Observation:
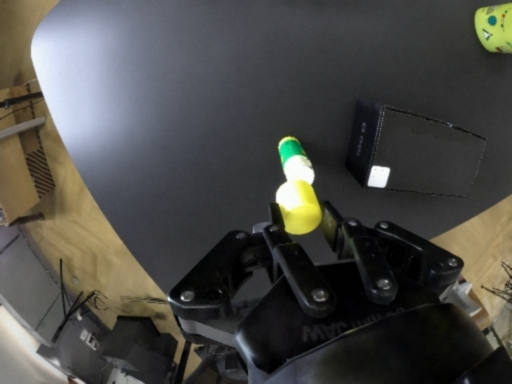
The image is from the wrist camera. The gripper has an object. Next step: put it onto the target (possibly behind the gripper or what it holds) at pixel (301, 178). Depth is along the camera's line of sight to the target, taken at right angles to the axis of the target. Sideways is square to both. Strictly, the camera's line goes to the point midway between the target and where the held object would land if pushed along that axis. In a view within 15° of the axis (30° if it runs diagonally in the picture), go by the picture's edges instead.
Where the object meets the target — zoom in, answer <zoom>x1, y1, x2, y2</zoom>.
<zoom>240, 140, 340, 240</zoom>
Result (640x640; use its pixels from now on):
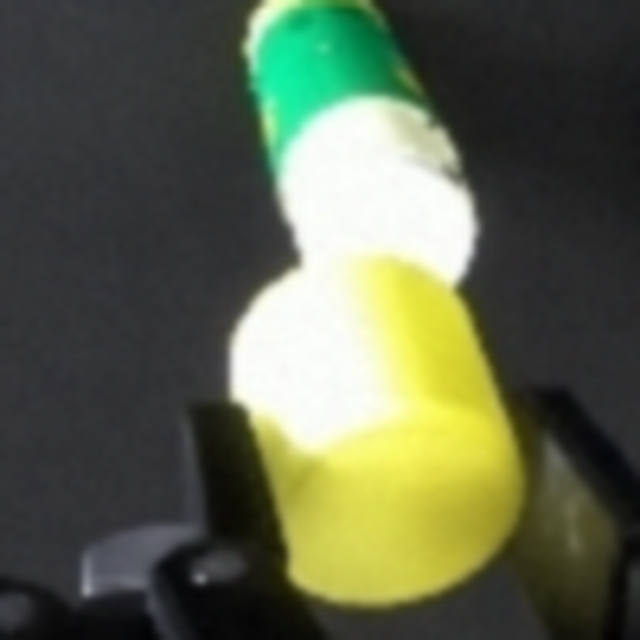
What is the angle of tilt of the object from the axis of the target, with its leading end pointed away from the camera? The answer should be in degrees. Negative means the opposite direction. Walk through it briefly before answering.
Leading end at [352, 356]
20 mm back along its center line: [380, 461]
If it were straight, that would be at [372, 437]
The difference has a component of 26.6 px away from the camera
At about 7.46 px/mm, that's 26.6 / 7.46 = 3.6 mm
Its tail end leans asin(3.6 / 20) = 10° that way, so its leading end points toward the camera
Answer: -10
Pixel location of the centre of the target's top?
[391, 244]
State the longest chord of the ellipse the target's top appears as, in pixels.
169 px
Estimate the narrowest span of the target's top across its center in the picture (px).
154 px
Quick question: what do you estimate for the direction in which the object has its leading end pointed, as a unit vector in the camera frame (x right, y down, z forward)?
[-0.03, -0.59, 0.81]
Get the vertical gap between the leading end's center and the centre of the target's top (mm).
35.5 mm
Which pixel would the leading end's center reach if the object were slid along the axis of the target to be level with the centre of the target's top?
[324, 245]
